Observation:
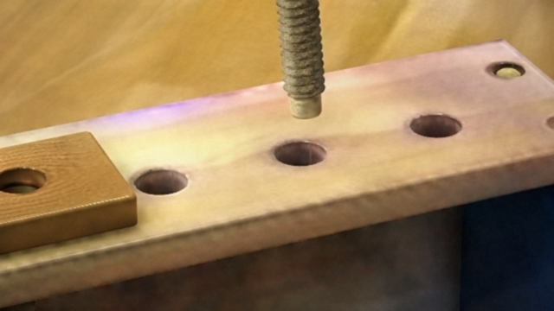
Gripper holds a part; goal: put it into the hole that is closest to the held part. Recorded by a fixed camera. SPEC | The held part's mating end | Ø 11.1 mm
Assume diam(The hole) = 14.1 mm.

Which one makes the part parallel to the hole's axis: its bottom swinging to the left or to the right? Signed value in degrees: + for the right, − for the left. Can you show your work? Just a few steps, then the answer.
Bottom at (306, 113)
30 mm back along its center line: (298, 10)
If it were straight, that would be at (305, 12)
The difference has a component of 7.0 px to the left
At about 3.79 px/mm, that's 7.0 / 3.79 = 1.8 mm
Its back end leans asin(1.8 / 30) = 3° that way, so its bottom points to the right
So: -3
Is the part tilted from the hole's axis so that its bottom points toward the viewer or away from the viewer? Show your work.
If it were straight, the part would be seen about 63° from end-on
It's seen about 66° from end-on
Its back end leans 66 - 63 = 3° away from the viewer, so its bottom points toward the viewer
So: Toward
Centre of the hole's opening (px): (300, 153)
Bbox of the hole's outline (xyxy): [274, 140, 326, 165]
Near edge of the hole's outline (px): (300, 165)
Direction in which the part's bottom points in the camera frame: [0.08, 0.90, 0.43]
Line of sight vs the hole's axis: 62°
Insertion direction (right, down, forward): [0.02, 0.88, 0.48]
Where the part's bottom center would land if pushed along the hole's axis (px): (306, 150)
